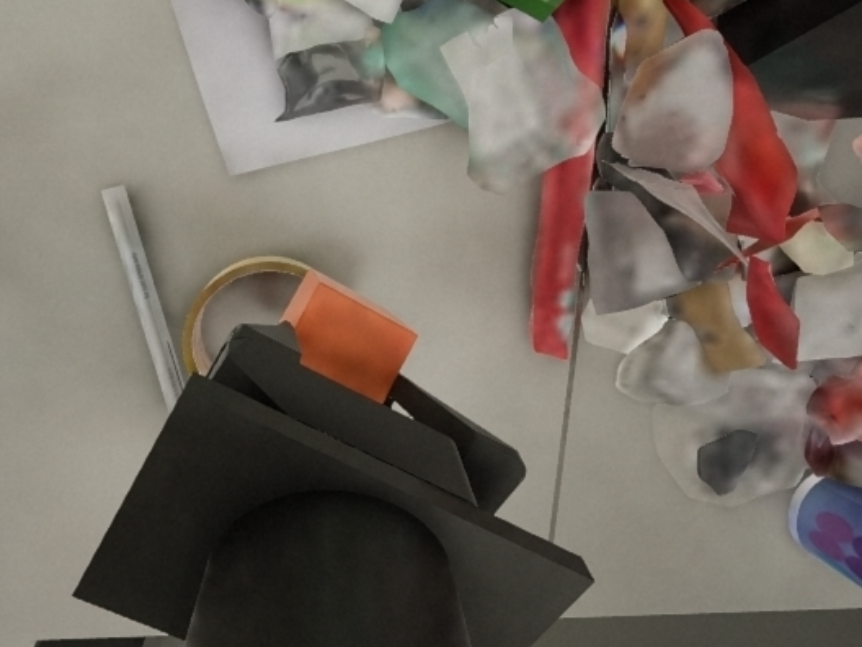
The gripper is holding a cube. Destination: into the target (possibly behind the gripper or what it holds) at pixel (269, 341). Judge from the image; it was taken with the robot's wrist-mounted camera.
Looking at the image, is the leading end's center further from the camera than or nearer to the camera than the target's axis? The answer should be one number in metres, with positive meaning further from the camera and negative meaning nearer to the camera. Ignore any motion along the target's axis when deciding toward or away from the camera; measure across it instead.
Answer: -0.0011

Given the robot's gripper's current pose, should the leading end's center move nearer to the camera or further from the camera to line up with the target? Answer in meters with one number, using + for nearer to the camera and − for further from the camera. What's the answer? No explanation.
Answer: -0.0011

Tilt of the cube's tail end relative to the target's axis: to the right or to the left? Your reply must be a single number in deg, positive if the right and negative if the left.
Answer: 0.3

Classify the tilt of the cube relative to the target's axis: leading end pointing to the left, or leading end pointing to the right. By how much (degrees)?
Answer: Left, 0.3°
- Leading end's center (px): (326, 331)
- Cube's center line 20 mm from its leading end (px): (330, 342)
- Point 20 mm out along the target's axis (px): (268, 353)

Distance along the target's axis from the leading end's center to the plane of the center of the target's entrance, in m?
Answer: Hard to tell at this size: roughly 0.0000 to 0.0230 m. A closer look would help.
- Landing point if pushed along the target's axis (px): (325, 328)
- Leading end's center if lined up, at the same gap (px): (269, 343)
